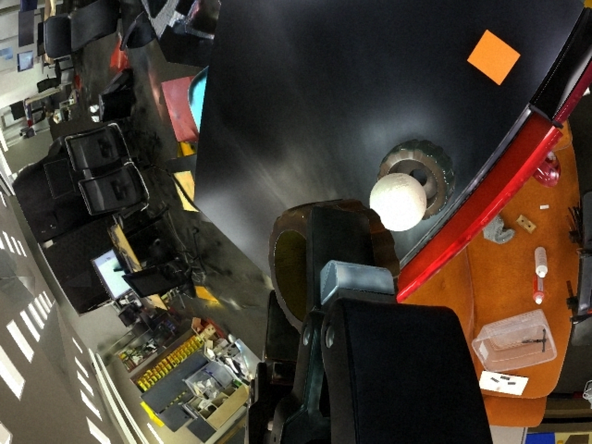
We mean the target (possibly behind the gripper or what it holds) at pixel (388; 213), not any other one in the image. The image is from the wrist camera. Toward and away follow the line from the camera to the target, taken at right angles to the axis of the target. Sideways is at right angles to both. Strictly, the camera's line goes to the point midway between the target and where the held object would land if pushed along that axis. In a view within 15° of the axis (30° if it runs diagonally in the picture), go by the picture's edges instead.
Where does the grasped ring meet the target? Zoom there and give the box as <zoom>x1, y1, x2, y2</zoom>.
<zoom>240, 150, 440, 350</zoom>
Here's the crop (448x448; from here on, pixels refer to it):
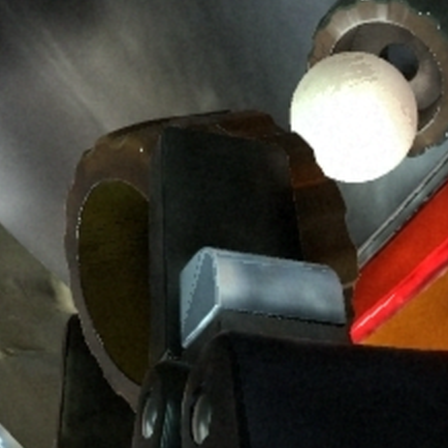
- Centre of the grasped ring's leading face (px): [251, 251]
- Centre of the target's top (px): [333, 143]
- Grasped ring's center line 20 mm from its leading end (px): [176, 272]
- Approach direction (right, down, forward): [0.58, -0.43, 0.69]
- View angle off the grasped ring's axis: 51°
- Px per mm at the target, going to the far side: 3.2
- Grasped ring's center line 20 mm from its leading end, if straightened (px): [205, 306]
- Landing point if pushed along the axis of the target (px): [327, 158]
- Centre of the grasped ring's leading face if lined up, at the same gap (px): [258, 235]
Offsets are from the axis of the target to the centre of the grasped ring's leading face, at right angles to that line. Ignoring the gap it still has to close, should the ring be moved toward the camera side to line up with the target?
Yes
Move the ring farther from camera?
No
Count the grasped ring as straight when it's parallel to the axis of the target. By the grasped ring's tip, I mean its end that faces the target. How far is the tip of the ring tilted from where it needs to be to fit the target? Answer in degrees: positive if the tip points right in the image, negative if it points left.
+26°
